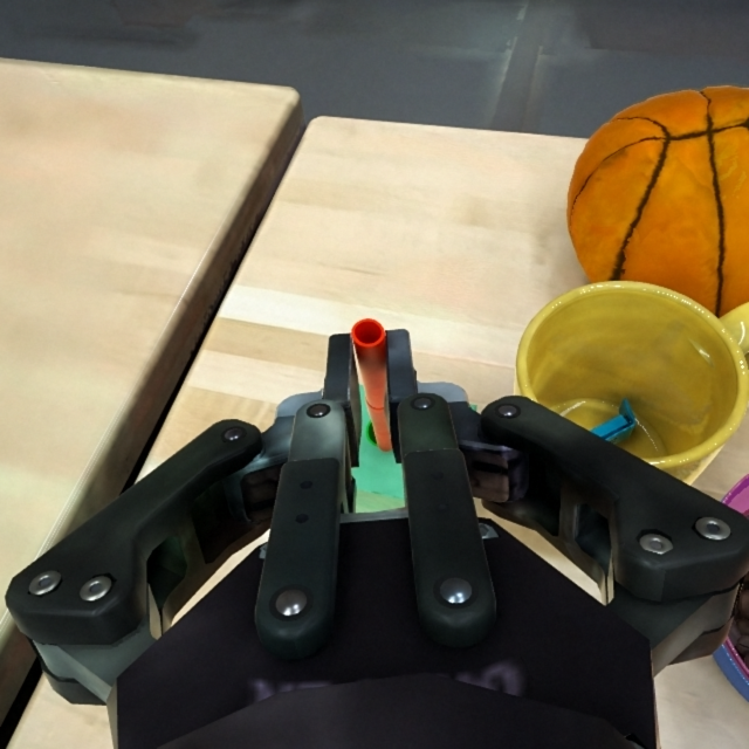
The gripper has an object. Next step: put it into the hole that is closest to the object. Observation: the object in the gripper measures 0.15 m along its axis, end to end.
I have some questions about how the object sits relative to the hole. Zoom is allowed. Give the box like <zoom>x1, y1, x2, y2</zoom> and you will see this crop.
<zoom>330, 390, 450, 510</zoom>
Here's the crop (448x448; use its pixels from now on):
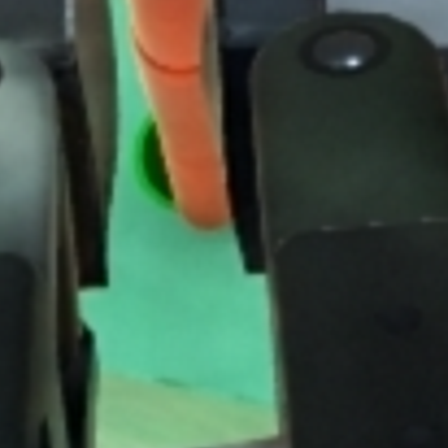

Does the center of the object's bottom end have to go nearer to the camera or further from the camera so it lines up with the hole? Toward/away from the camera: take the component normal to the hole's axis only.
further

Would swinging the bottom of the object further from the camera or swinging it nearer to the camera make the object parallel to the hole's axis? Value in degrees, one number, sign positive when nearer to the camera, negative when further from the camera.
15

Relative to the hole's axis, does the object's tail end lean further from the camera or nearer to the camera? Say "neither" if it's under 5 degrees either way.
nearer
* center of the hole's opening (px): (197, 151)
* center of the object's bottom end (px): (209, 192)
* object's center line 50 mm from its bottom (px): (194, 104)
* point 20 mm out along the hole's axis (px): (181, 78)
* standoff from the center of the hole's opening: 2 mm
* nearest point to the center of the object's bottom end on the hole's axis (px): (196, 143)
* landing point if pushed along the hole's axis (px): (211, 200)
